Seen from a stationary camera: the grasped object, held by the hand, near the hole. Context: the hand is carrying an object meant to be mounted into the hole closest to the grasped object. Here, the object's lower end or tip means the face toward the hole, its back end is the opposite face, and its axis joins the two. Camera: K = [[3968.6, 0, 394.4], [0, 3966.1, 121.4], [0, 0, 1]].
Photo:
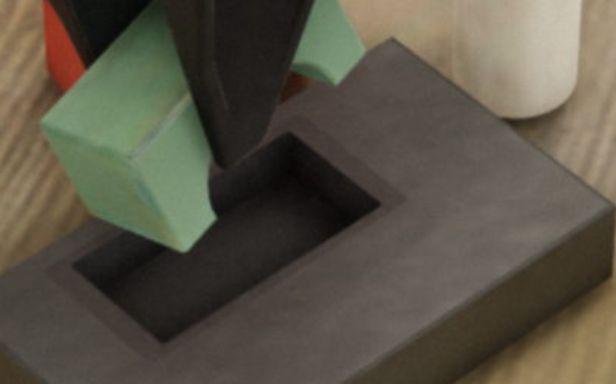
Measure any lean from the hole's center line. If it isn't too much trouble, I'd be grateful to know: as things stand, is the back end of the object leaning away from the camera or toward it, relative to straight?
Away
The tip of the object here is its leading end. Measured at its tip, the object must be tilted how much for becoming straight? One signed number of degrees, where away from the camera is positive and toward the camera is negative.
+2°
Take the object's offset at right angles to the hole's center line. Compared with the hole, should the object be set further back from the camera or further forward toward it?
Further forward
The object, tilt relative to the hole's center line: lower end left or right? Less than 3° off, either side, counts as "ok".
right
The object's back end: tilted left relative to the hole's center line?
yes
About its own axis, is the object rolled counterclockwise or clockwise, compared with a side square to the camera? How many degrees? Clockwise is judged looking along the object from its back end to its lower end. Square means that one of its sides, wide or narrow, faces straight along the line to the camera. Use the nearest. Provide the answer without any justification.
counterclockwise, 27°
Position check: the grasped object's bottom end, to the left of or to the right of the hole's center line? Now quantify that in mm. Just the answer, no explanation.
right, 1.0 mm
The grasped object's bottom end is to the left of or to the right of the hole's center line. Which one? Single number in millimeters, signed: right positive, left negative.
1.0
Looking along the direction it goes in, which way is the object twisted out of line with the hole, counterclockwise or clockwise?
It's twisted 7° counterclockwise out of line.
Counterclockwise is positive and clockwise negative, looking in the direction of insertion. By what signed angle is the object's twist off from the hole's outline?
+7°
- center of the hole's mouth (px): [227, 234]
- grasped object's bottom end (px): [229, 134]
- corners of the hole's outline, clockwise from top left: [69, 265], [288, 130], [382, 204], [162, 344]
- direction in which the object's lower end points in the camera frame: [0.36, 0.68, 0.64]
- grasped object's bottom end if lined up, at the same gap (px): [224, 137]
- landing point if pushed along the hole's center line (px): [232, 230]
